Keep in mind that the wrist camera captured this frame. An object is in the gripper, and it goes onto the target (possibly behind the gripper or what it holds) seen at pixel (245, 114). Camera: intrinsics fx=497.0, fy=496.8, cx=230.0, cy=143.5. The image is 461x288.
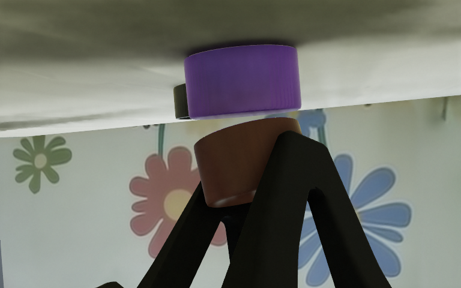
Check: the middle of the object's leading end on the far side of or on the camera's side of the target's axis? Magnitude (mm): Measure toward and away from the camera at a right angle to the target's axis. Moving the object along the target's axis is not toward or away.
Hard to tell from this view: somewhere between 8.0 mm to the camera's side and 22.0 mm to the far side. A closer look or another angle would help.

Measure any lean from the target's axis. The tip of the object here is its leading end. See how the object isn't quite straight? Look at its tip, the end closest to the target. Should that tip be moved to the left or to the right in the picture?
Right

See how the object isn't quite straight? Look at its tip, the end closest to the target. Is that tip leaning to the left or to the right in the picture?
Left

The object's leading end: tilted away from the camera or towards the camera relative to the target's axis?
away

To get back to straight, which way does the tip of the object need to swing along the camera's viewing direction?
Toward the camera
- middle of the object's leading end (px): (246, 135)
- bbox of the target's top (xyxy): [190, 109, 301, 120]
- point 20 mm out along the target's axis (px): (251, 186)
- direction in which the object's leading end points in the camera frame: [-0.23, -0.95, 0.21]
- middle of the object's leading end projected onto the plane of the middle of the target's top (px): (244, 114)
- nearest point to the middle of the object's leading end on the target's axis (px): (247, 135)
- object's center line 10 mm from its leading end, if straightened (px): (249, 171)
